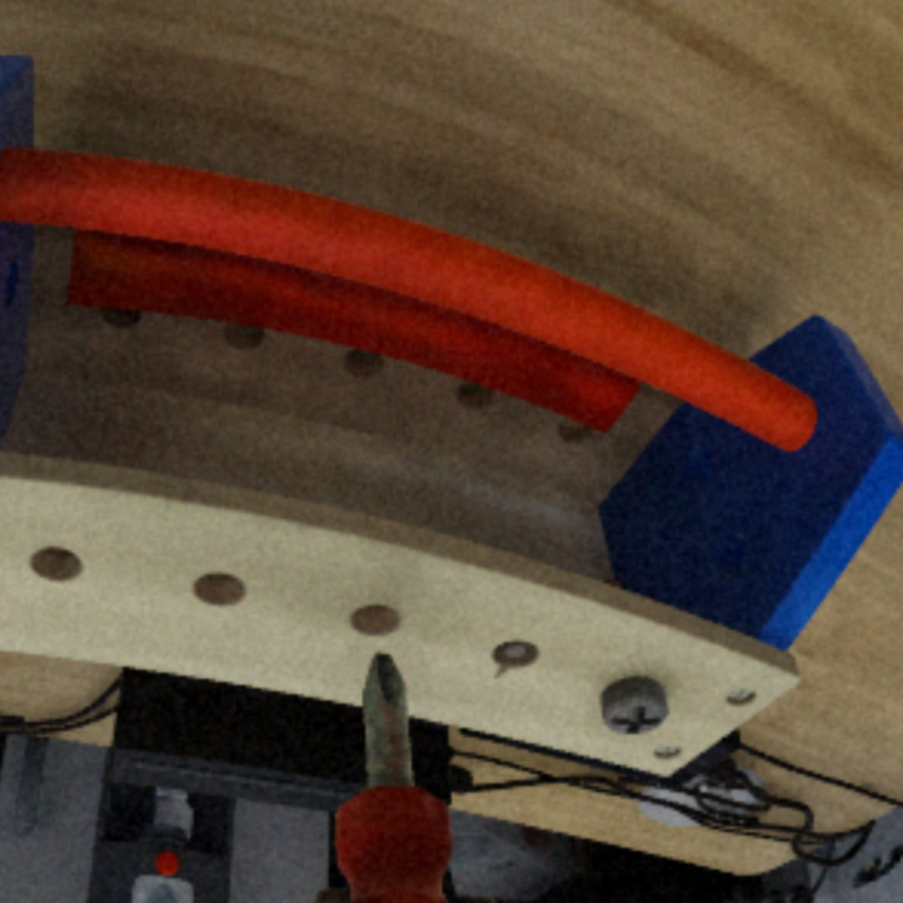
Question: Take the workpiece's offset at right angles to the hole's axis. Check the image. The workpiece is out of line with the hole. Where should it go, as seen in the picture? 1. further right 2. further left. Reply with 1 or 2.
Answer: 2
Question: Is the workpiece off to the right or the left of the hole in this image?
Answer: The right
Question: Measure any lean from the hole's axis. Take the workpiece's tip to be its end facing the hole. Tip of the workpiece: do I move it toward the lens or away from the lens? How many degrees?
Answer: Toward the lens, 13°
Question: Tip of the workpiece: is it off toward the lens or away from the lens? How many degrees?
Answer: Away from the lens, 13°
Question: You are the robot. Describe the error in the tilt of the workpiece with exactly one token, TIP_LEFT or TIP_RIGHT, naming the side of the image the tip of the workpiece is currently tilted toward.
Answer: TIP_LEFT
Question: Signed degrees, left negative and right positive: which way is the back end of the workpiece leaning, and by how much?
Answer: +2°
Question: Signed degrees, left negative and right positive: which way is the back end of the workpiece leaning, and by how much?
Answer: +2°
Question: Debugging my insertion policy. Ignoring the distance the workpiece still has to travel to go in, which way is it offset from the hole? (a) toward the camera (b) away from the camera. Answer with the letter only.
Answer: b
